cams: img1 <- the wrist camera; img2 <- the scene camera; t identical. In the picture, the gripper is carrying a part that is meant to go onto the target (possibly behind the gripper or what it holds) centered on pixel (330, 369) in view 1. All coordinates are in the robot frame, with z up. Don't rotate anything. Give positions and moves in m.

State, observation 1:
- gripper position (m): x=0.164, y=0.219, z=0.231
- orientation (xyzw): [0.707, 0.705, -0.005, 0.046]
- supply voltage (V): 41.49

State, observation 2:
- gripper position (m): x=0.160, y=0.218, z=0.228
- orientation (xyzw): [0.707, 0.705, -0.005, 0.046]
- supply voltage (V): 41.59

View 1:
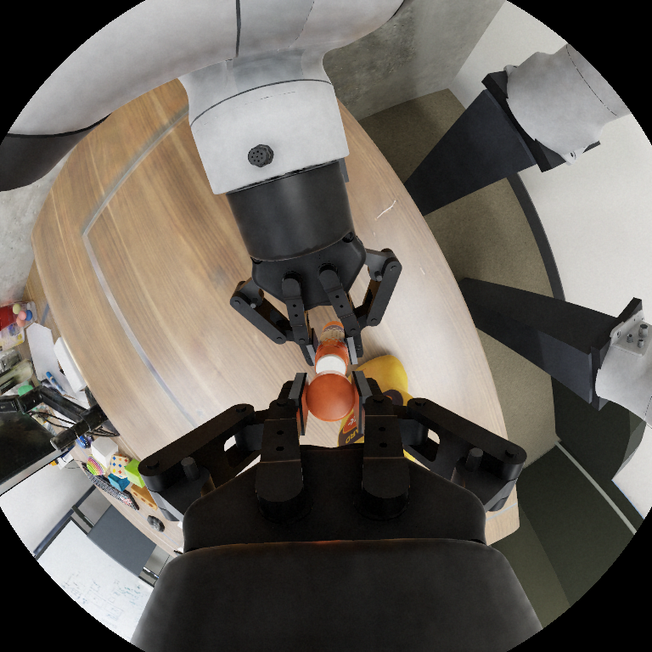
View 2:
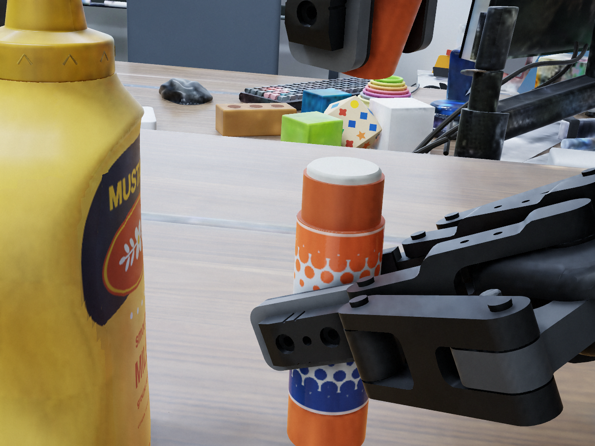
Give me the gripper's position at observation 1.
x=0.164, y=0.219, z=0.231

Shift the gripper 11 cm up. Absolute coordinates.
x=0.160, y=0.218, z=0.338

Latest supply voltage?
41.59 V
